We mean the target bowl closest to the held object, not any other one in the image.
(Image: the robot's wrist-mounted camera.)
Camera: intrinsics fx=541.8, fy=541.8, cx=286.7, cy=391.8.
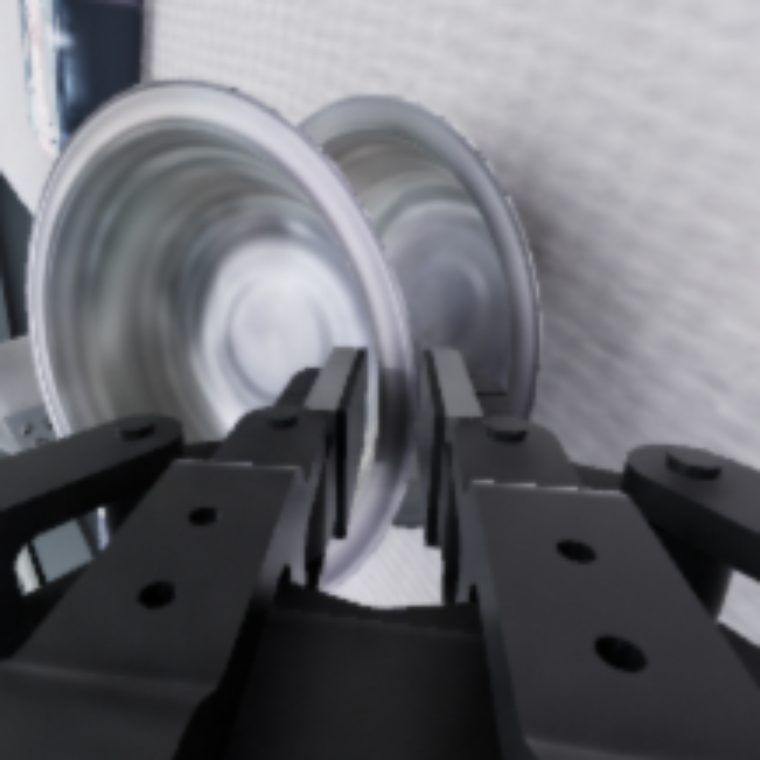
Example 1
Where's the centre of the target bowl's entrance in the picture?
(347, 328)

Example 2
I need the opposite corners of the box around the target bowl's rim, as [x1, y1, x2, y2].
[252, 125, 510, 505]

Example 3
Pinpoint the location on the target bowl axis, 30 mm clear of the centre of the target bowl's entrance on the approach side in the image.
(269, 343)

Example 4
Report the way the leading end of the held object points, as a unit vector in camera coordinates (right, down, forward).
[0.59, -0.24, 0.77]

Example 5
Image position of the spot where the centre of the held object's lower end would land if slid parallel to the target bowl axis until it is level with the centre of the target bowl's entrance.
(325, 333)

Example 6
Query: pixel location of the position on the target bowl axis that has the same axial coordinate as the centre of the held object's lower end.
(297, 338)

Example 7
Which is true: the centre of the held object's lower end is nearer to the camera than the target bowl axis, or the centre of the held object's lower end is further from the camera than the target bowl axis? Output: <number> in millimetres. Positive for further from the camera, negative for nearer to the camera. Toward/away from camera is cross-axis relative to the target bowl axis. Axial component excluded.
12

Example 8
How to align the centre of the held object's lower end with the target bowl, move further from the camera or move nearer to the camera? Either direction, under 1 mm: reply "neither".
nearer

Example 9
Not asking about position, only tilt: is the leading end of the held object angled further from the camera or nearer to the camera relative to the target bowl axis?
further

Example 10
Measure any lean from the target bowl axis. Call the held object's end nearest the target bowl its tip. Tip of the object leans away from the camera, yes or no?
Yes

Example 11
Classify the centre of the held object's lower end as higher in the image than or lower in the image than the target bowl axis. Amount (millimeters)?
0 mm

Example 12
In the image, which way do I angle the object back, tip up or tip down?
Tip down

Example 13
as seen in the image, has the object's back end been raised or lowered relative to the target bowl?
it's been lowered.
